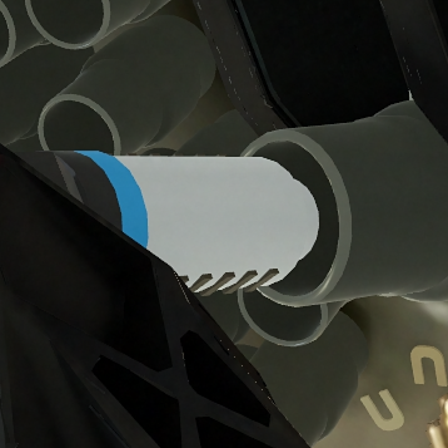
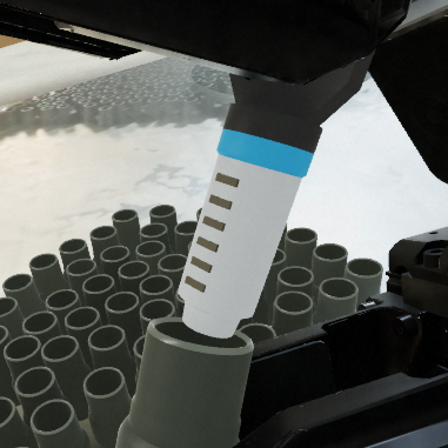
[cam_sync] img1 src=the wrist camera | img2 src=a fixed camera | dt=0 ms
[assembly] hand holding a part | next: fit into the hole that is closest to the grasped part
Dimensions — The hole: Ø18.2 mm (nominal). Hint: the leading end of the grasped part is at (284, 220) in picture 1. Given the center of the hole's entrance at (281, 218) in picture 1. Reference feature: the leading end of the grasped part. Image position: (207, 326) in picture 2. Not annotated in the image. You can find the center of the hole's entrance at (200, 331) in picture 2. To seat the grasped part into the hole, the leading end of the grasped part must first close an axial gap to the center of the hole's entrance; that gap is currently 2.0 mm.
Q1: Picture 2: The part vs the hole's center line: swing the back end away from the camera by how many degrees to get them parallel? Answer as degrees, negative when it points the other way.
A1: 6

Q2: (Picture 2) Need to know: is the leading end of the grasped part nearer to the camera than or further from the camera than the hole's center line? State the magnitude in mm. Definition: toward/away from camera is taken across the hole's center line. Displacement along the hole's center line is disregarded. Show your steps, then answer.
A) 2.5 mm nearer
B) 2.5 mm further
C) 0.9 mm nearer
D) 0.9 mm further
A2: Picture 2: leading end at (207, 326), hole at (200, 331)
Picture 1: leading end at (284, 220), hole at (281, 218)
Let g be the gap along the axis, d the offset away from picture 2's camera, and s the offset to the right in picture 2
s ≈ 1.1 mm
In picture 2 it looks 1.3 mm out along the axis: 0.97 g + 0.24 d = 1.3
In picture 1 it looks 0.2 mm across the axis (down is positive): -0.47 d - 0.88 s = 0.2
Solving: g = 2.0 mm, d = -2.5 mm
So: A

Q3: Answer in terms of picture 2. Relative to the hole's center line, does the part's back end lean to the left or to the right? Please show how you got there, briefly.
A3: Leading end at (207, 326)
30 mm back along its center line: (259, 166)
If it were straight, that would be at (238, 162)
The difference has a component of 21.3 px to the right
At about 5.87 px/mm, that's 21.3 / 5.87 = 3.6 mm
Its back end leans asin(3.6 / 30) = 7° that way, so its leading end points to the left
So: Right
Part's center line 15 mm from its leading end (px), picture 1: (197, 223)
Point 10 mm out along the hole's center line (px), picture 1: (216, 227)
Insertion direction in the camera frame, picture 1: [0.81, -0.05, 0.58]
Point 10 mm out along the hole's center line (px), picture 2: (210, 281)
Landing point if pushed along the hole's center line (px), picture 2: (205, 335)
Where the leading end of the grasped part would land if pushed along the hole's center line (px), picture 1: (297, 218)

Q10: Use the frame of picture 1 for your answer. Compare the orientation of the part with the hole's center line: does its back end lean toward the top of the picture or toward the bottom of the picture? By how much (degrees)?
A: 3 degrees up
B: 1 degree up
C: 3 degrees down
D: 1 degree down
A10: A

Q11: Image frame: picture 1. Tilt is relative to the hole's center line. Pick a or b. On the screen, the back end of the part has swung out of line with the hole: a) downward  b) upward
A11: b
